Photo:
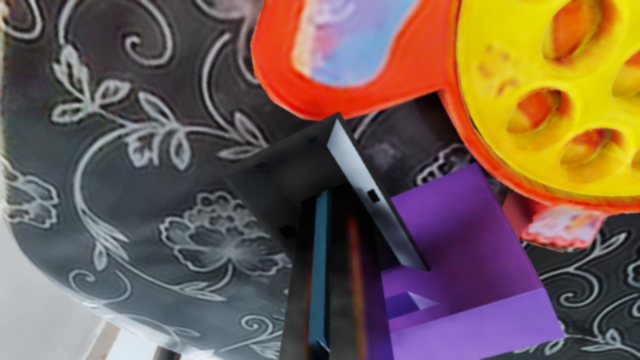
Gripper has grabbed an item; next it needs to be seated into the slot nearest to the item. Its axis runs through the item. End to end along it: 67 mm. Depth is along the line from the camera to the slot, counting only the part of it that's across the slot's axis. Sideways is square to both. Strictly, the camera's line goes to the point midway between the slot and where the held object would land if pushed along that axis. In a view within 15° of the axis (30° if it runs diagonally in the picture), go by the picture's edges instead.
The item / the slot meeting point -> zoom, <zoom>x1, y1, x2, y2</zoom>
<zoom>180, 50, 490, 360</zoom>
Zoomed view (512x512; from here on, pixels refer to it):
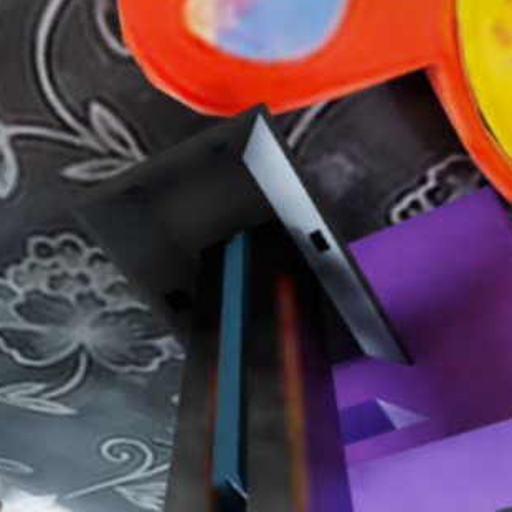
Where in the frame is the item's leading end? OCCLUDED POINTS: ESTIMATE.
(324, 379)
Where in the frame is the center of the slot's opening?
(330, 431)
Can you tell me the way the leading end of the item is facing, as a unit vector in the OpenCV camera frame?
[0.50, 0.73, 0.46]
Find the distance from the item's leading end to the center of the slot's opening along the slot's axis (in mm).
2.6 mm
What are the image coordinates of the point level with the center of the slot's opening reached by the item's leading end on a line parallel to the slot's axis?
(329, 386)
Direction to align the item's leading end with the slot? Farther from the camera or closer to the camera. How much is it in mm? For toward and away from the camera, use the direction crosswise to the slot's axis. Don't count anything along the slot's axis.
Closer, 10.1 mm
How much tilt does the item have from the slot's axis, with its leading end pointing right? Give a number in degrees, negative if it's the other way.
-1.3
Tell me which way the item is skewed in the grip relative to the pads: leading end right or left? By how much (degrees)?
Right, 0.3°
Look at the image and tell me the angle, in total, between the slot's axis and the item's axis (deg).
1.5°
